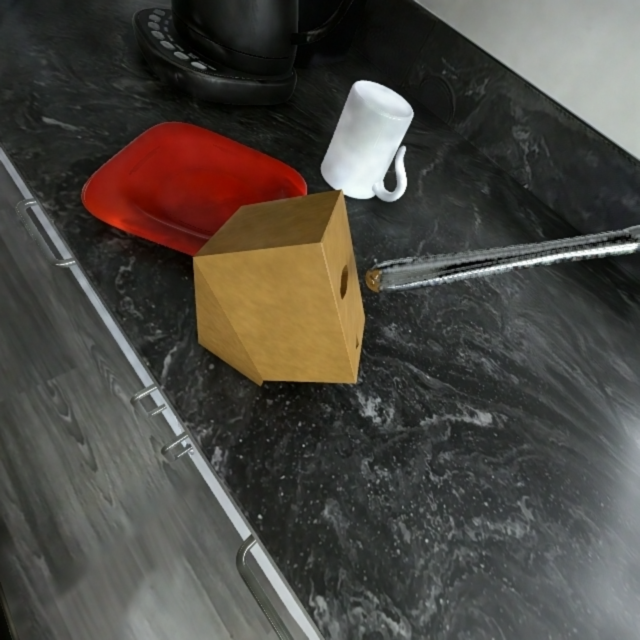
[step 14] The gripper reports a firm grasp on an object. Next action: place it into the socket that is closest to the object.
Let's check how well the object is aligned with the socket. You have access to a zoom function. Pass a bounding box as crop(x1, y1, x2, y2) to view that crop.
crop(280, 130, 550, 400)
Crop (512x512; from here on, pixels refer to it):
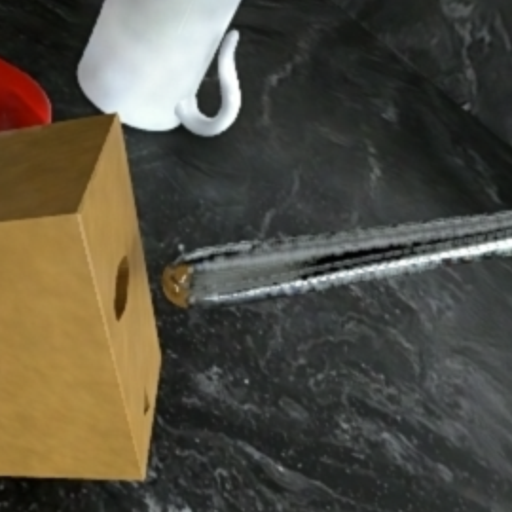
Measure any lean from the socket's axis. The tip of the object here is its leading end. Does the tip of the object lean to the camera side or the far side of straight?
It leans to the camera side, by 5°.
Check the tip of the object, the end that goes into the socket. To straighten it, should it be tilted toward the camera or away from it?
Away from it
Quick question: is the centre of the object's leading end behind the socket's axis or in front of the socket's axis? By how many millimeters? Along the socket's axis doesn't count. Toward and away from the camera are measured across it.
Can't tell exactly from this view: probably between 1.0 mm behind and 11.0 mm behind. A closer look or another angle would help.
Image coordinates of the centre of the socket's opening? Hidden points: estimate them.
(122, 287)
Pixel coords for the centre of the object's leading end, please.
(162, 283)
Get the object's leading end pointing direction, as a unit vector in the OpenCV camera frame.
[-0.97, 0.12, 0.23]
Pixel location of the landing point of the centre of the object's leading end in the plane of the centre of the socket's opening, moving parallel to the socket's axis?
(127, 286)
